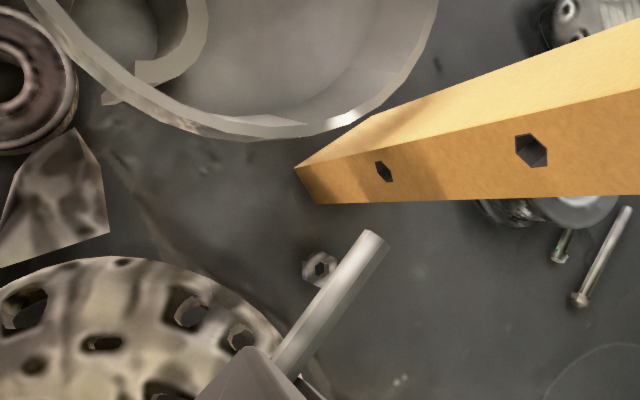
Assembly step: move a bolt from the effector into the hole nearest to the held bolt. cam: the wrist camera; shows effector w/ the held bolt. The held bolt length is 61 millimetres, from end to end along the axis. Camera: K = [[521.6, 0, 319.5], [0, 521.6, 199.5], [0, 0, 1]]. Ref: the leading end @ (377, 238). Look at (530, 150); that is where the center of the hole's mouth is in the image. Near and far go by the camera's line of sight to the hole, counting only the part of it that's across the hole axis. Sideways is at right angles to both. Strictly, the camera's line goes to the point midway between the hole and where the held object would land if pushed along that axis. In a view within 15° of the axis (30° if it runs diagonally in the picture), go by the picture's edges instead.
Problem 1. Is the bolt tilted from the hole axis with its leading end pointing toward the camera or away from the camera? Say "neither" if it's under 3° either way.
Toward

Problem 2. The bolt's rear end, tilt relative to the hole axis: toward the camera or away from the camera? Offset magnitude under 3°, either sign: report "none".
Away

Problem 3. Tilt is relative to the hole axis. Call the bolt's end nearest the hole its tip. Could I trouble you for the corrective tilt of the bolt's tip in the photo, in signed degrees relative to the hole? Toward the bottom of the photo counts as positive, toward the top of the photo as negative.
+16°

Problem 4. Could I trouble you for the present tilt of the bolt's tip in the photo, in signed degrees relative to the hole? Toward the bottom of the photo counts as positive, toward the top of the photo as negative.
-16°

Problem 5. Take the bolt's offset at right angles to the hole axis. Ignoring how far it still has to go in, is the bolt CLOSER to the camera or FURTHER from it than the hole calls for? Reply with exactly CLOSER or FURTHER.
FURTHER

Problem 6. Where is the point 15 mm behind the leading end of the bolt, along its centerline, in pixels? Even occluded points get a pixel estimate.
(325, 310)

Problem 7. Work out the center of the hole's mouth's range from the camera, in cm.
10.4 cm

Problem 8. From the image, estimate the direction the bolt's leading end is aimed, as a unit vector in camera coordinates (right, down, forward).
[0.60, -0.78, 0.16]

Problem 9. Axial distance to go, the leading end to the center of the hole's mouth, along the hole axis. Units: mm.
33.6 mm

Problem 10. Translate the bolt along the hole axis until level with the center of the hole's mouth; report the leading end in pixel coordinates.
(508, 137)

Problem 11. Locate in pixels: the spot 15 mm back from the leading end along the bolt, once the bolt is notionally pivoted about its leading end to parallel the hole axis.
(308, 291)
